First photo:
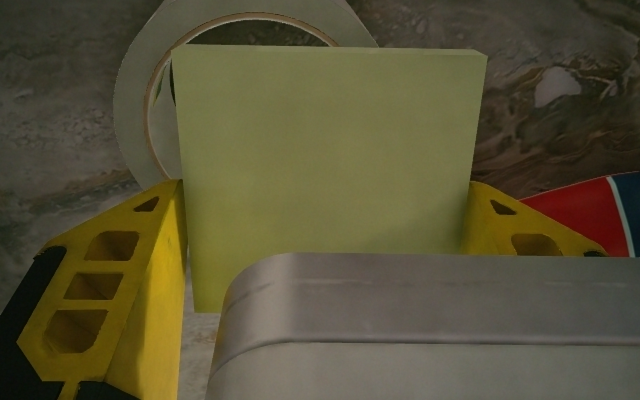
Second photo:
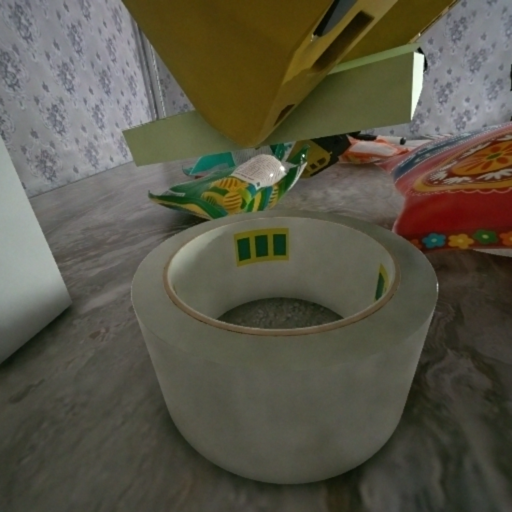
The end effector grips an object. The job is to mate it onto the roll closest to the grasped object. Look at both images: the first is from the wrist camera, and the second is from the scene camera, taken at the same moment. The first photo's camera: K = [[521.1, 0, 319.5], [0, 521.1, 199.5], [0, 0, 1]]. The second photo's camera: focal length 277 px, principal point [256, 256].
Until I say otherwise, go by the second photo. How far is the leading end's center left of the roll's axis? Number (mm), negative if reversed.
-5.7
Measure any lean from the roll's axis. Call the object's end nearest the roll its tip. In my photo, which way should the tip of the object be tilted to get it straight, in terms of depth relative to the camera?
Toward the camera
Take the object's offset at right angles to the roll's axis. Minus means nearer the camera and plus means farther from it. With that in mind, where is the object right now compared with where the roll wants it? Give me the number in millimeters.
+17.8 mm
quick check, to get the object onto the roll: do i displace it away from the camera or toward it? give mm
toward the camera, 17.8 mm
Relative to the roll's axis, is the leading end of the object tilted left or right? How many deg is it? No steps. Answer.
right, 9°
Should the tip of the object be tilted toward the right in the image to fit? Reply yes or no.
no
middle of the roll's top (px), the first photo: [260, 129]
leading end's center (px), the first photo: [325, 181]
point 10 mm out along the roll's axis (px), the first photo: [260, 141]
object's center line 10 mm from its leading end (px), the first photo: [326, 195]
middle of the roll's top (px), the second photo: [277, 254]
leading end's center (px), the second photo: [291, 124]
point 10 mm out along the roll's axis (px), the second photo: [276, 228]
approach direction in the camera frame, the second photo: [0.06, 0.88, 0.47]
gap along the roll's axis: 41.1 mm
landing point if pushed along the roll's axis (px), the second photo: [291, 234]
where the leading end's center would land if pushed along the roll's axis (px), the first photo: [312, 124]
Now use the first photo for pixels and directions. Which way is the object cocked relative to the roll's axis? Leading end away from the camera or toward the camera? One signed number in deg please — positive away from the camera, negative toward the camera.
8
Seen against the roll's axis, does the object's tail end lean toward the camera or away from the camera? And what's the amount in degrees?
toward, 8°
